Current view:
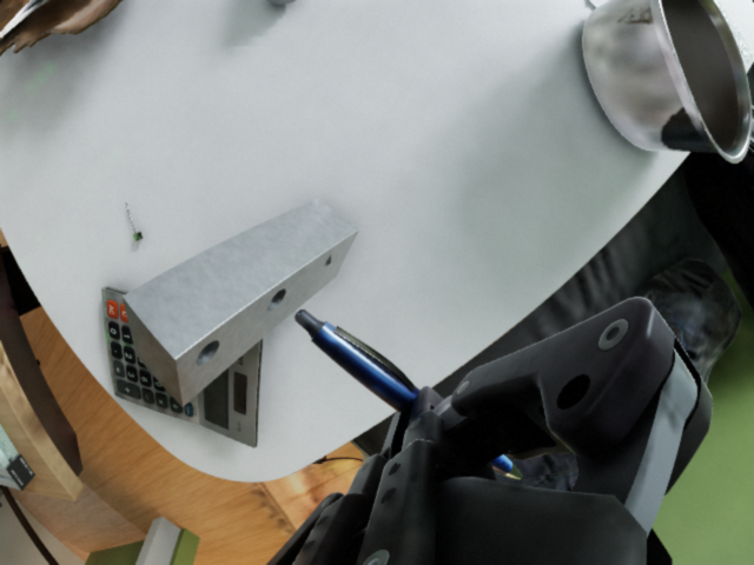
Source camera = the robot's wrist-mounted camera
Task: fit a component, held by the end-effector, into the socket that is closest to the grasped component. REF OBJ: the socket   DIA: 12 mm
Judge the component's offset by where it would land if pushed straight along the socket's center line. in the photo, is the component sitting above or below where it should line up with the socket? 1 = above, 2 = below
1
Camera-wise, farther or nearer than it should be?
Nearer
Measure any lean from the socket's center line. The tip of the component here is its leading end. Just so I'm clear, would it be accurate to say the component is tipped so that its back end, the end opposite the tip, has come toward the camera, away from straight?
No
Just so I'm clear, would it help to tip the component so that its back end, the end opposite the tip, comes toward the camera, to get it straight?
Yes
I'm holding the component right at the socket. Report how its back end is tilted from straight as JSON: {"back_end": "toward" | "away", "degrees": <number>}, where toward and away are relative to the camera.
{"back_end": "away", "degrees": 13}
